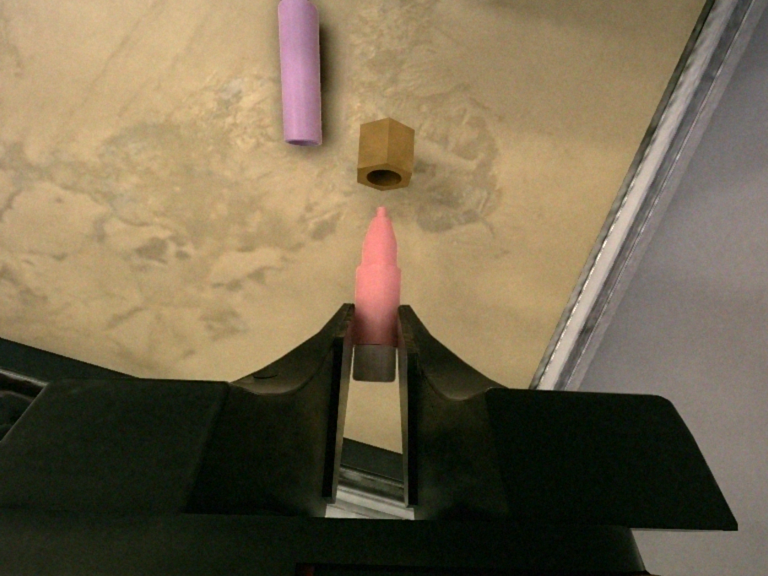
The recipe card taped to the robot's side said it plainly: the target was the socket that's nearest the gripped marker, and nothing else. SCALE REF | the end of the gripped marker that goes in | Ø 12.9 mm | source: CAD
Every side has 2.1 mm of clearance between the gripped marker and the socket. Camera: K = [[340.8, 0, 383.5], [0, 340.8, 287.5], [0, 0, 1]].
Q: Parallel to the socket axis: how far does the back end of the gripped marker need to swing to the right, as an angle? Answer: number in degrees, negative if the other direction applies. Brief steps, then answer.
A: Leading end at [382, 206]
50 mm back along its center line: [377, 312]
If it were straight, that would be at [376, 314]
The difference has a component of 0.7 px to the right
At about 2.29 px/mm, that's 0.7 / 2.29 = 0.3 mm
Its back end leans asin(0.3 / 50) = 0° that way
Final answer: 0
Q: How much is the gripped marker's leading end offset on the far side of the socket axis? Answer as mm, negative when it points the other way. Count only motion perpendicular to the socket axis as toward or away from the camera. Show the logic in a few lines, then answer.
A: Leading end at [382, 206], socket at [384, 178]
Gap along the axis ≈ 16.7 mm
Pushed straight in, it lands at [384, 173]
Its miss has a component of 4.8 px nearer to the camera
Scale that way ≈ 0.99 px/mm
Offset = 4.8 / 0.99 = 4.8 mm
Final answer: -4.8
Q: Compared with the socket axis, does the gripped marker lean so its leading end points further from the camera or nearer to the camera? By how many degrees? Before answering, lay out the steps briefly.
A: If it were straight, the gripped marker would be seen about 68° from end-on
It's seen about 63° from end-on
Its back end leans 68 - 63 = 5° nearer to the camera, so its leading end points further from the camera
Final answer: further, 5°
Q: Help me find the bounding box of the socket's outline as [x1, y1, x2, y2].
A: [366, 169, 401, 186]
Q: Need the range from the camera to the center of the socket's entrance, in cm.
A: 17.5 cm
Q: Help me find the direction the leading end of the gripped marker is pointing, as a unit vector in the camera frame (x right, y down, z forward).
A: [0.04, -0.97, 0.24]
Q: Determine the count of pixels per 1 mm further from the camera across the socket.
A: 1.0
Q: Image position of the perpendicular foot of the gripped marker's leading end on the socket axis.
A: [382, 210]
